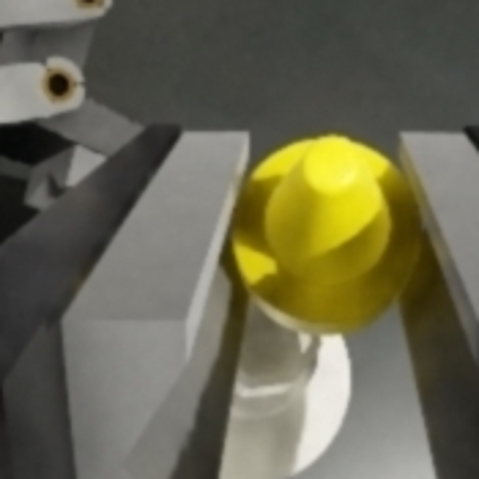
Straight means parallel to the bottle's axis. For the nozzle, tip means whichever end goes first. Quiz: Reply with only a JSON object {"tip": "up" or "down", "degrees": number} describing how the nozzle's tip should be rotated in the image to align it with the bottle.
{"tip": "down", "degrees": 3}
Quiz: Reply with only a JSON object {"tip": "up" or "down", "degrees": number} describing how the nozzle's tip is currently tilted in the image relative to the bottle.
{"tip": "up", "degrees": 3}
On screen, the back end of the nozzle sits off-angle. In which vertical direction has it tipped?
Down
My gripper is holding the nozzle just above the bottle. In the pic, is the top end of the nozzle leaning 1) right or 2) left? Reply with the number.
2
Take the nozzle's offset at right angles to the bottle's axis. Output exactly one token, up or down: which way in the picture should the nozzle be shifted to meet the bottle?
down
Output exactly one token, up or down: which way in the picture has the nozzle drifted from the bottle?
up
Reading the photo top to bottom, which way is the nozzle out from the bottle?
Toward the top
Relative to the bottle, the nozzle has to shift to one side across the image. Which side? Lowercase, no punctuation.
left
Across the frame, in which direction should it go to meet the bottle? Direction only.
left
